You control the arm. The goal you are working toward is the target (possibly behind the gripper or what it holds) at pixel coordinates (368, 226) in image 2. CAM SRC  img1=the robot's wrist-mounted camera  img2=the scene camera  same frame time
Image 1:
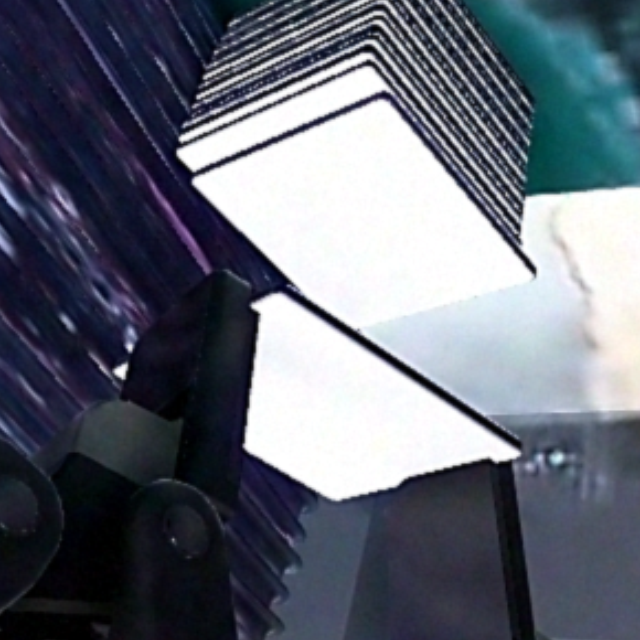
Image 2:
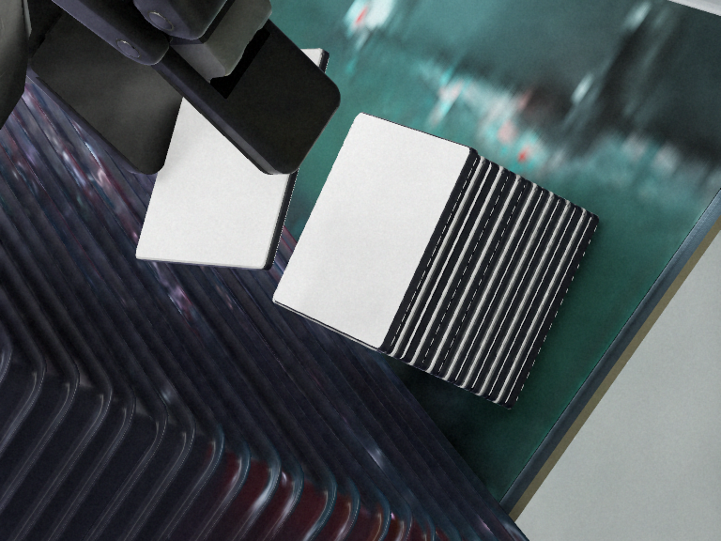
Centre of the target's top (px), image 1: [361, 229]
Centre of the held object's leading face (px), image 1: [313, 399]
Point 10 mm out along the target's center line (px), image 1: [349, 272]
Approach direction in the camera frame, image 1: [0.21, -0.65, 0.74]
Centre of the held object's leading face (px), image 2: [234, 159]
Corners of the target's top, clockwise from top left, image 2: [358, 109], [473, 146], [378, 352], [270, 301]
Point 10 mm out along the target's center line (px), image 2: [331, 208]
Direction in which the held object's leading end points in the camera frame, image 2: [0.77, 0.28, 0.58]
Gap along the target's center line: 36 mm
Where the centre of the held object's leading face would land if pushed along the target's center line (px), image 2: [369, 224]
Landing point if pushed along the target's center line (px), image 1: [364, 229]
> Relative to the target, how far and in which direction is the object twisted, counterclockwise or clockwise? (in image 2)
It's twisted 11° counterclockwise.
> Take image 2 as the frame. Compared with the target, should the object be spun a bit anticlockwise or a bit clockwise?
clockwise
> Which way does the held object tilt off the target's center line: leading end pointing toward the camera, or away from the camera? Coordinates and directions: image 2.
Away
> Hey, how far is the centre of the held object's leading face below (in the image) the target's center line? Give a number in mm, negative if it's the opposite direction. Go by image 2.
0
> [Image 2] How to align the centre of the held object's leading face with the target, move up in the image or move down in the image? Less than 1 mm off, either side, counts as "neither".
neither
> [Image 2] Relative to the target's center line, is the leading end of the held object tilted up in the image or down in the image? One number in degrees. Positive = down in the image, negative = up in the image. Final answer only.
-4
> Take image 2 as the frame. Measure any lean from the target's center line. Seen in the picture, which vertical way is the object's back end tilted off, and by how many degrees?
Down, 4°
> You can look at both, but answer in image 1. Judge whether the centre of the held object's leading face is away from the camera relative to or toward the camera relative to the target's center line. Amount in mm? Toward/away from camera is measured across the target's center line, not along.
0 mm
